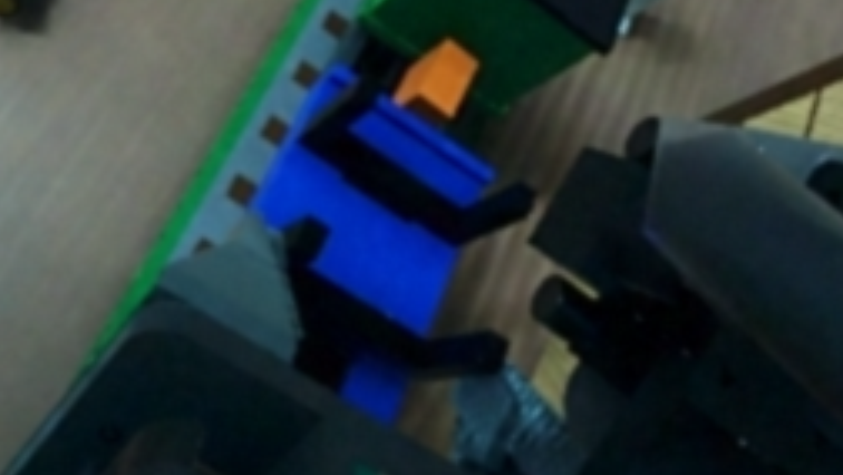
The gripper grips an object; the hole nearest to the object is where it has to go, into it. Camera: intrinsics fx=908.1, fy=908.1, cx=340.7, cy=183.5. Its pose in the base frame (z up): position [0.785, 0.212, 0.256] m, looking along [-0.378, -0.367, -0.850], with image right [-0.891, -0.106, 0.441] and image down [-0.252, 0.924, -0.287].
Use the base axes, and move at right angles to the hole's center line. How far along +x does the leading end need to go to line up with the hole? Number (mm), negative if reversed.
1.4
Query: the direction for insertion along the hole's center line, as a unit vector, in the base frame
[0.00, 0.00, -1.00]
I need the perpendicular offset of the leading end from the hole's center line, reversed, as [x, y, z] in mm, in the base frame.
[1.4, 8.9, 0.0]
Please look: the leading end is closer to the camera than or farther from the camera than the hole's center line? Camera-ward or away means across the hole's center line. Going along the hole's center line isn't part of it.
Farther
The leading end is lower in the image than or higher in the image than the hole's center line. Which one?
Higher
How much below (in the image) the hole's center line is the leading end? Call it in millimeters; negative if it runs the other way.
-7.2
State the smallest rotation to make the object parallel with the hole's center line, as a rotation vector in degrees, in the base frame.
[3, 0, 0]
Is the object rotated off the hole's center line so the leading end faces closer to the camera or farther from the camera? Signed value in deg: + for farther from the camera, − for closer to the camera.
1
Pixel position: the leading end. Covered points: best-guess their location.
[320, 318]
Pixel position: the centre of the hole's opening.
[307, 354]
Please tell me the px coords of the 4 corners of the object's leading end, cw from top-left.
[294, 286], [357, 324], [345, 350], [281, 312]
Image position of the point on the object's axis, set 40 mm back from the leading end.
[400, 298]
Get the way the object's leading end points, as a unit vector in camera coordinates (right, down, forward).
[-0.44, 0.24, 0.87]
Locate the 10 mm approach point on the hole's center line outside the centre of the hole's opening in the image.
[325, 348]
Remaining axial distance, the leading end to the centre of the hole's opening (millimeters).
1.8 mm
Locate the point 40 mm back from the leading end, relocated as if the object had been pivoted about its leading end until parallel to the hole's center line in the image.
[400, 288]
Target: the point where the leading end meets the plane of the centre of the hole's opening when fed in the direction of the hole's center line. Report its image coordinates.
[317, 319]
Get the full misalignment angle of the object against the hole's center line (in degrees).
3°
